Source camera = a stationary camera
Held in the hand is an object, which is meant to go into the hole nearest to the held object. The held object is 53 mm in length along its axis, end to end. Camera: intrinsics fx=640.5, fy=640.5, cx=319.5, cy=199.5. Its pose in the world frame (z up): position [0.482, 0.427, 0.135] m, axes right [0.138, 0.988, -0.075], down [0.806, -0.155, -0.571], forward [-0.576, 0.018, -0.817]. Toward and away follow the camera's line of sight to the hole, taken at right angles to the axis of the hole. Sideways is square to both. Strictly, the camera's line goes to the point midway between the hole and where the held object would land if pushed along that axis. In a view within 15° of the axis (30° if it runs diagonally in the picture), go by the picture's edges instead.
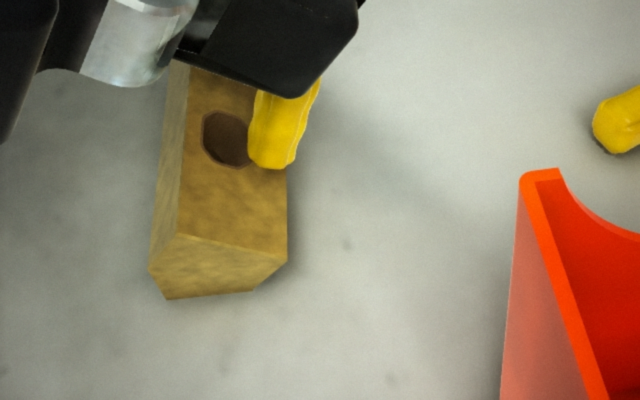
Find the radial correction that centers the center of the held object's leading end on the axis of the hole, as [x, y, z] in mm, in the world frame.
[-2.4, -7.1, 5.4]
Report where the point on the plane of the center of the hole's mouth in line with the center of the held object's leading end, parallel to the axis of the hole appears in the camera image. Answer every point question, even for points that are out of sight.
(263, 157)
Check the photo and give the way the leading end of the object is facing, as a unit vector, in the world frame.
[-0.08, -0.30, -0.95]
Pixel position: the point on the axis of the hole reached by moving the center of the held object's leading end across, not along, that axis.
(233, 131)
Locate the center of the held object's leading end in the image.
(269, 150)
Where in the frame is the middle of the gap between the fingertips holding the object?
(322, 20)
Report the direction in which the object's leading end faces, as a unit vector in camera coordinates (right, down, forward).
[-0.23, 0.53, 0.82]
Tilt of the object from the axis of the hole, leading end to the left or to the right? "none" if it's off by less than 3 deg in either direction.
right
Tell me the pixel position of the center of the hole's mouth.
(227, 139)
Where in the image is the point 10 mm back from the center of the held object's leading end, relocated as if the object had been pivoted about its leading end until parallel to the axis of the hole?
(290, 126)
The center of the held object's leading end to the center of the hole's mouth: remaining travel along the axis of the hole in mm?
3.1 mm
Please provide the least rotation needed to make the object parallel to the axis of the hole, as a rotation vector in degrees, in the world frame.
[-18, 3, 1]
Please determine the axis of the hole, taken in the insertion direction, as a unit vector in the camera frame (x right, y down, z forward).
[-0.52, 0.46, 0.72]
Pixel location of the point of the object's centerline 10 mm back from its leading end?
(277, 122)
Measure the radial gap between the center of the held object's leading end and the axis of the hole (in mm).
9.3 mm
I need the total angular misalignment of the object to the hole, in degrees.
17.8 deg
